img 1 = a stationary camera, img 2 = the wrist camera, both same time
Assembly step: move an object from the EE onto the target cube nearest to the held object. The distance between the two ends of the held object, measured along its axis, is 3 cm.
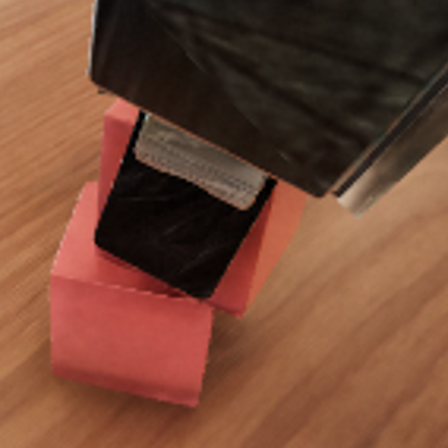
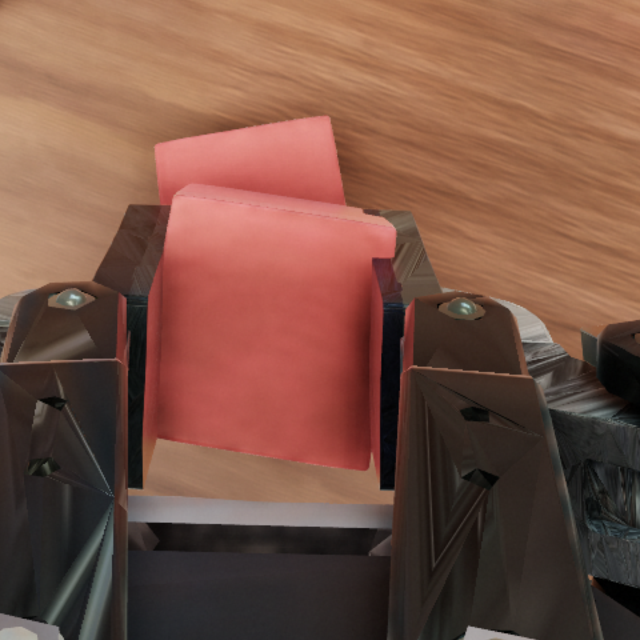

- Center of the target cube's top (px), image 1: (145, 236)
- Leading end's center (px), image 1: (198, 241)
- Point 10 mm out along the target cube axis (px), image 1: (149, 194)
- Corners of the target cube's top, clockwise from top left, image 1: (85, 178), (232, 203), (217, 305), (47, 273)
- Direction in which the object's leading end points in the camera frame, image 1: [-0.05, 0.77, 0.64]
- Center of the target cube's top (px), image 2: (255, 226)
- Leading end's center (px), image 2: (269, 293)
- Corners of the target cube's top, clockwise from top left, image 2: (150, 142), (331, 113), (365, 312), (176, 344)
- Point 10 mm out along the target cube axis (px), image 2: (253, 231)
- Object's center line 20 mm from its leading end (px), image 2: (268, 318)
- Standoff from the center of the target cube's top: 0.7 mm
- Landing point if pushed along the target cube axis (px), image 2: (269, 292)
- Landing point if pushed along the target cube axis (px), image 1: (198, 243)

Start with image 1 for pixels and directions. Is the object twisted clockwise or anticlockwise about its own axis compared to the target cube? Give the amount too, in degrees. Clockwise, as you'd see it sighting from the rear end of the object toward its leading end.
Clockwise, 18°

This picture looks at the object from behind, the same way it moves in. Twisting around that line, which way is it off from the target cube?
Clockwise.

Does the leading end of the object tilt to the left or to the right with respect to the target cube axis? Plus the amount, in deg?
Left, 2°

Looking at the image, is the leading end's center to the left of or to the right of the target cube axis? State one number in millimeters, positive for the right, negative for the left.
+9.8

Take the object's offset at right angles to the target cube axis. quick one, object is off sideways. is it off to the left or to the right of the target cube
to the right

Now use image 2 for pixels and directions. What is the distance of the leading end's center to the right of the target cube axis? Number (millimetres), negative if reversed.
+2.1

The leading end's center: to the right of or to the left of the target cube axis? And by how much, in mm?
Right, 2.1 mm
